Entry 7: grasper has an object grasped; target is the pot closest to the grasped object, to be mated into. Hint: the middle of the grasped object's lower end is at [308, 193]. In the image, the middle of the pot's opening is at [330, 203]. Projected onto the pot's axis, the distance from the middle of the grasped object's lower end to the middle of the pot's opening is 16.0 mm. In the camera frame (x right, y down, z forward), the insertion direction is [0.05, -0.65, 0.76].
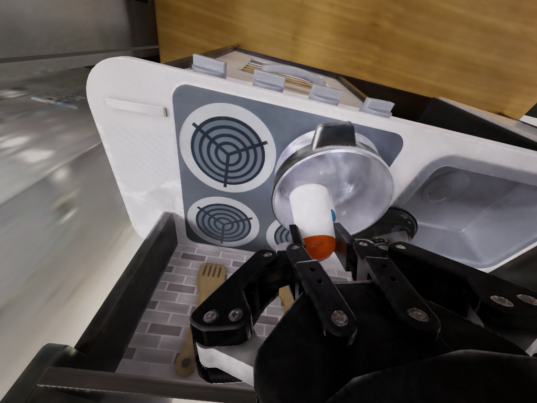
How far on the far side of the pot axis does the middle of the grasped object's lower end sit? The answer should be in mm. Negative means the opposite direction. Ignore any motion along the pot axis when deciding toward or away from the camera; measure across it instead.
-32
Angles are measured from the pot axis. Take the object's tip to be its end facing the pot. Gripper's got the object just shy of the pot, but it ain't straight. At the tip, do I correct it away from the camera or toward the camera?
Away
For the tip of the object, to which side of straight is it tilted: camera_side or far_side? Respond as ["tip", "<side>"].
["tip", "camera_side"]
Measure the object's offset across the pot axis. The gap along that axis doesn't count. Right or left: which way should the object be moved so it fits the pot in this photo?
right
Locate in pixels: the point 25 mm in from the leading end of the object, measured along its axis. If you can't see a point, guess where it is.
[312, 217]
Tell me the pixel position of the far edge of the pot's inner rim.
[336, 237]
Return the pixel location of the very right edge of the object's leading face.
[326, 189]
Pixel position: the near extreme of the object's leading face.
[304, 183]
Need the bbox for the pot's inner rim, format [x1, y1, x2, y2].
[274, 152, 390, 238]
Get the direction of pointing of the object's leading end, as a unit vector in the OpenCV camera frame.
[-0.04, -0.86, 0.51]
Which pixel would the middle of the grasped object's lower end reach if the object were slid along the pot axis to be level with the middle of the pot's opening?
[306, 182]
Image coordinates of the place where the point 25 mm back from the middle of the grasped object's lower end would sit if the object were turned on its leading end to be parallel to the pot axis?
[311, 212]
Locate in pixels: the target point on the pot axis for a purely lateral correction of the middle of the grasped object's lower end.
[333, 213]
